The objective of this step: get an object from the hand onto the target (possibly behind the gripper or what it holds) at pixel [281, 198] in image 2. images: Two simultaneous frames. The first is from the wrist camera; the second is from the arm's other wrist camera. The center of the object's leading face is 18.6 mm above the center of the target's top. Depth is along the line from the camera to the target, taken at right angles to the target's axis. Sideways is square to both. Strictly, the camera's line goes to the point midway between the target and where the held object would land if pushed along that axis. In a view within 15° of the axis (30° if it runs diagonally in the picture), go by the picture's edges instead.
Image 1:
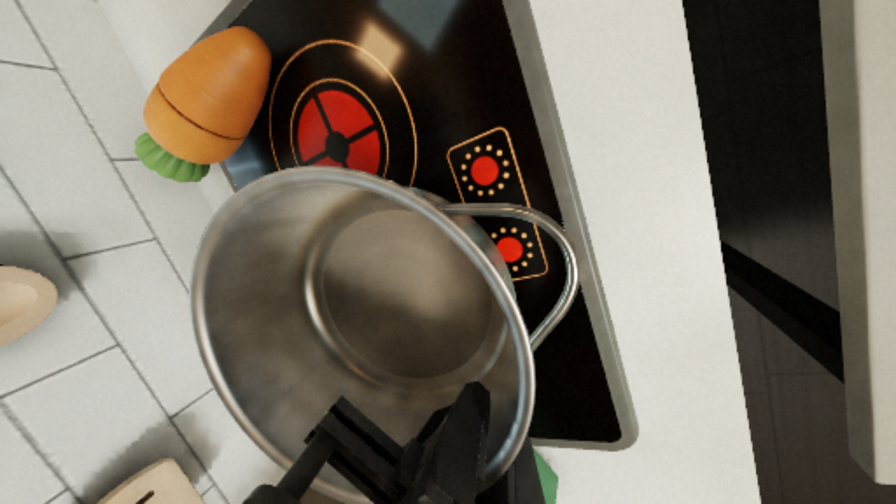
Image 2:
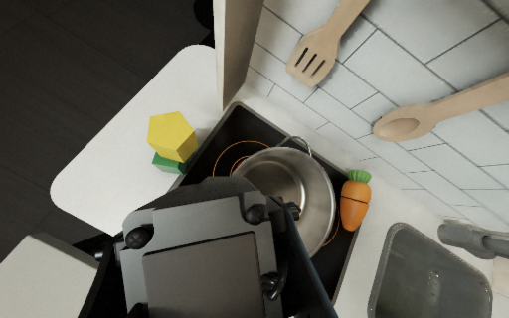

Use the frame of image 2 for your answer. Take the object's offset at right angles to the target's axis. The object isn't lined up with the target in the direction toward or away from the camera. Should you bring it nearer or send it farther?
Farther
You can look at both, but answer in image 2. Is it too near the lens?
Yes
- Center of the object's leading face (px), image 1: (402, 299)
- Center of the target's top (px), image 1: (385, 246)
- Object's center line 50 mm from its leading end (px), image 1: (340, 360)
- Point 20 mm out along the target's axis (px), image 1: (363, 259)
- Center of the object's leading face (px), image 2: (267, 197)
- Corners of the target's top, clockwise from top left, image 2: (237, 103), (368, 190), (330, 305), (161, 209)
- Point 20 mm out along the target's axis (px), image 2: (287, 199)
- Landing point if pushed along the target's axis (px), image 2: (263, 196)
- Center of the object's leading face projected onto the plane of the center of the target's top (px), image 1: (418, 283)
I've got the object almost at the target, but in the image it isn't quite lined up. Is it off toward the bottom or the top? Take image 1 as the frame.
bottom
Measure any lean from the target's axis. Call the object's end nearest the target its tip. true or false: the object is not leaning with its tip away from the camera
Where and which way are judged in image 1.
false
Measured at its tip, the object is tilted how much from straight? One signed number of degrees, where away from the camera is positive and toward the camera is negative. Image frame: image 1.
+9°
